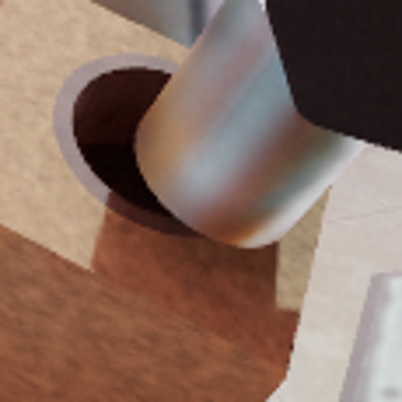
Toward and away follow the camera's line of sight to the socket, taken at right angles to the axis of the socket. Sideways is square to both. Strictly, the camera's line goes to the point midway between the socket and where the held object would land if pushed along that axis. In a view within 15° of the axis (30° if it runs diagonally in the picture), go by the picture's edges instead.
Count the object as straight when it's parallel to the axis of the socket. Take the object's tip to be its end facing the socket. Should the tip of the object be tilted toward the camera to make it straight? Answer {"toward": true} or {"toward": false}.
{"toward": false}
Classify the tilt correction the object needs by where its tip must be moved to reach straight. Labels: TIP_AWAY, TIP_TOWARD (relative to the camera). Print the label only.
TIP_AWAY
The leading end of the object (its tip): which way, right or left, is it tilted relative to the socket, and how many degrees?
Left, 4.6°
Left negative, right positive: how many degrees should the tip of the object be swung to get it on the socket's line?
4.6°
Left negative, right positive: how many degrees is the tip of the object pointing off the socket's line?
-4.6°
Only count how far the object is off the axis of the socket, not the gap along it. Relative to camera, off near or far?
Near
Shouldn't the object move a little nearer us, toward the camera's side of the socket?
No
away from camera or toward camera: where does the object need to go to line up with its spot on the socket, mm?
away from camera, 3 mm
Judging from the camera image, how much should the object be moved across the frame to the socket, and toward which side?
6 mm toward the left
